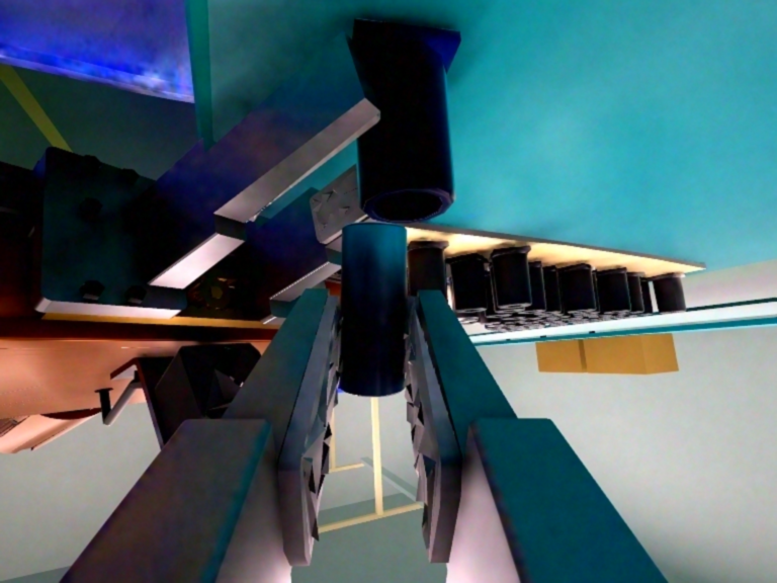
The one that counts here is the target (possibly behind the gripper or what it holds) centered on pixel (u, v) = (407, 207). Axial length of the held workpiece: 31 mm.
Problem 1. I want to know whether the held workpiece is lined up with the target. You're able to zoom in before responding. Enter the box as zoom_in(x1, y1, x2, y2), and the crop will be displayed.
zoom_in(240, 150, 520, 430)
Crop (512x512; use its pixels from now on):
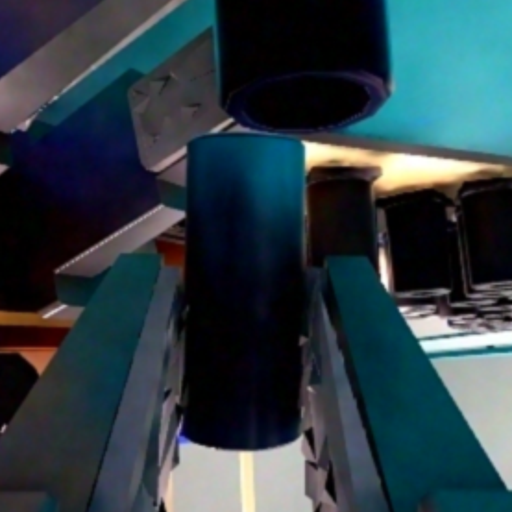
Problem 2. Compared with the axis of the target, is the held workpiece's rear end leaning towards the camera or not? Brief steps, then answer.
If it were straight, the held workpiece would be seen about 70° from end-on
It's seen about 80° from end-on
Its rear end leans 80 - 70 = 10° away from the camera, so its leading end points towards the camera
So: no
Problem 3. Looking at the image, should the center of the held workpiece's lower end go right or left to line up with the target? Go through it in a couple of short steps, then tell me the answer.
Leading end at [246, 142], target at [306, 105]
Gap along the axis ≈ 4.5 mm
Pushed straight in, it lands at [244, 102]
Its miss has a component of 61.8 px left
Scale that way ≈ 9.26 px/mm
Offset = 61.8 / 9.26 = 6.7 mm
So: right
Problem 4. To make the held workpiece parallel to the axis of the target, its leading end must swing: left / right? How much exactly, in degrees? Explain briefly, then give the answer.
Leading end at [246, 142]
30 mm back along its center line: [242, 426]
If it were straight, that would be at [260, 434]
The difference has a component of 20.9 px left
At about 9.84 px/mm, that's 20.9 / 9.84 = 2.1 mm
Its rear end leans asin(2.1 / 30) = 4° that way, so its leading end points right
So: left, 4°
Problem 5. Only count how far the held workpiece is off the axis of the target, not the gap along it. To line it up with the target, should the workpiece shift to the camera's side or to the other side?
the other side
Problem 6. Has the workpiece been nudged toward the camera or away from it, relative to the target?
Toward it
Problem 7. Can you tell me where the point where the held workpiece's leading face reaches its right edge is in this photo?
[306, 142]
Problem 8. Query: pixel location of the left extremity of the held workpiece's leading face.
[186, 141]
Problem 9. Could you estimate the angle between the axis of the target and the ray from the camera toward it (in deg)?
67°
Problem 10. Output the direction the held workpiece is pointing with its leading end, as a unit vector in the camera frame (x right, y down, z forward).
[0.01, -1.00, 0.00]
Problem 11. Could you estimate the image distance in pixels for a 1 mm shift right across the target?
9.2
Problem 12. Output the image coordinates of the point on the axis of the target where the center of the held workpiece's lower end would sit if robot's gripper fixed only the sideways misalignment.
[309, 144]
